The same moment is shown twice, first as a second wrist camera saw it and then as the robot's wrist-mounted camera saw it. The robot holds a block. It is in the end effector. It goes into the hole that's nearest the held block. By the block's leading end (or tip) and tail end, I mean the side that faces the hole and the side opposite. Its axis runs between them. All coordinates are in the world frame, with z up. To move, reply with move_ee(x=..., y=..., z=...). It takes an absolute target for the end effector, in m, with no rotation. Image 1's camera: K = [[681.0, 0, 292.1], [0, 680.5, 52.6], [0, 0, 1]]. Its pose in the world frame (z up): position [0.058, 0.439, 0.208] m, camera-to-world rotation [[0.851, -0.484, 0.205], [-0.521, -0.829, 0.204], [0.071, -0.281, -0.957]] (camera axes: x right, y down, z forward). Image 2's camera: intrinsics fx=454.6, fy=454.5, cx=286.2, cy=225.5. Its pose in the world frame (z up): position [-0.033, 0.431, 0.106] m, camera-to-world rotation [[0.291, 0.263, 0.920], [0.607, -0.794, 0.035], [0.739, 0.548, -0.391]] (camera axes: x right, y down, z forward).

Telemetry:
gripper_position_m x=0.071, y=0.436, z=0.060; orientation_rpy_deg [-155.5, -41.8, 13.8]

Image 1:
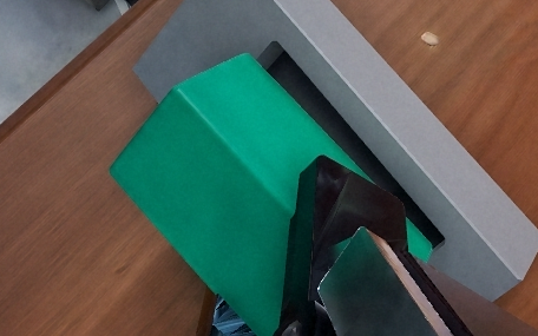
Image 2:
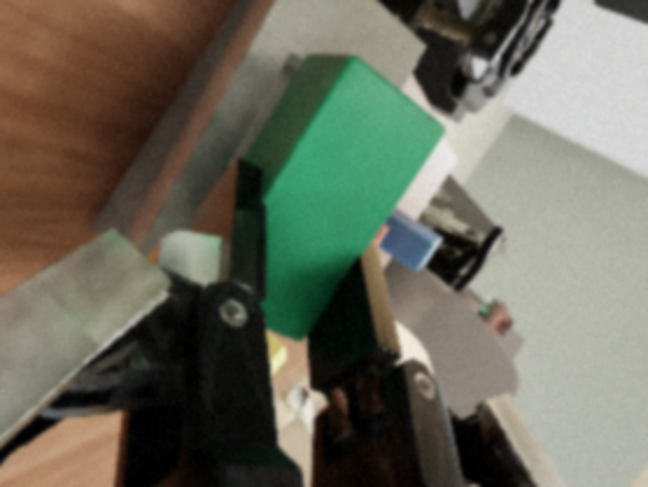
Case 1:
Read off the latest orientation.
[-155.5, -41.8, 13.8]
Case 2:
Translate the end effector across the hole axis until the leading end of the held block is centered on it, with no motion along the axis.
move_ee(x=0.071, y=0.436, z=0.060)
